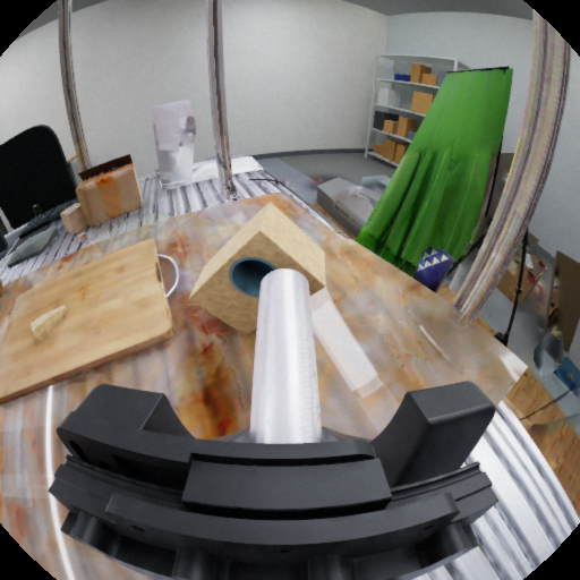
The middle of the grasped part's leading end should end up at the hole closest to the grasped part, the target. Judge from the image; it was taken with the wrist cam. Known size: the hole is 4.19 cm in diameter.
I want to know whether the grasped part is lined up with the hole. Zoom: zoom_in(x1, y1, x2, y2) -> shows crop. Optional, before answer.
zoom_in(130, 160, 420, 450)
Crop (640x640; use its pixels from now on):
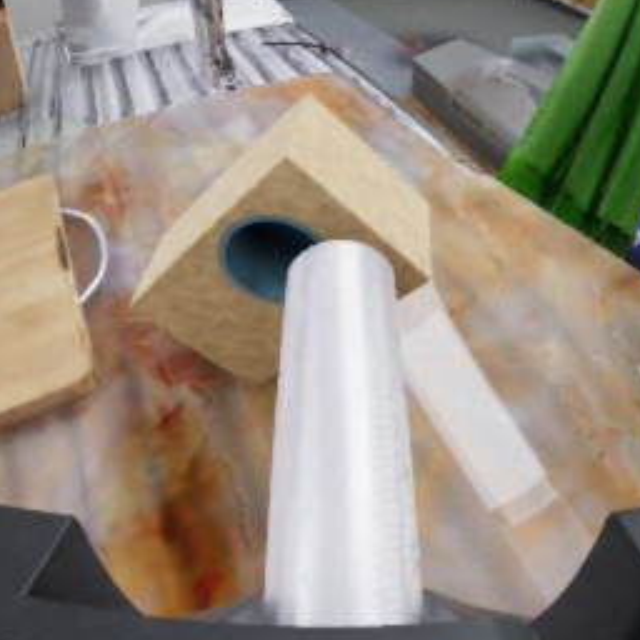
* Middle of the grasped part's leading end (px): (340, 279)
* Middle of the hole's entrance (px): (274, 261)
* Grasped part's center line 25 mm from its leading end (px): (340, 328)
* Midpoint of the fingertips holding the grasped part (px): (339, 602)
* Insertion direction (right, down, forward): [0.08, -0.69, 0.72]
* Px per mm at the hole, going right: 2.4
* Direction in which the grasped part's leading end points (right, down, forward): [-0.02, -0.71, 0.71]
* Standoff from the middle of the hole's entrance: 12.0 mm
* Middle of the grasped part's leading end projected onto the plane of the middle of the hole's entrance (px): (343, 258)
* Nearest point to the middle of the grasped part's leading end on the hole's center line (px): (268, 281)
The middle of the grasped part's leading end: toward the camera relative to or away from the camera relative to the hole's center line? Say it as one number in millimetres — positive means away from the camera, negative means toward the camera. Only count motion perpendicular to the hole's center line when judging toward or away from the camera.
-9.1
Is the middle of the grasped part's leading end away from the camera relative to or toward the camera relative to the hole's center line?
Toward
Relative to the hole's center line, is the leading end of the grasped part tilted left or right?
Left
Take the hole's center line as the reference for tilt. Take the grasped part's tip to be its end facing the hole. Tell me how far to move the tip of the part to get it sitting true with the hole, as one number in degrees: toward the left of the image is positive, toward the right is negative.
-6°
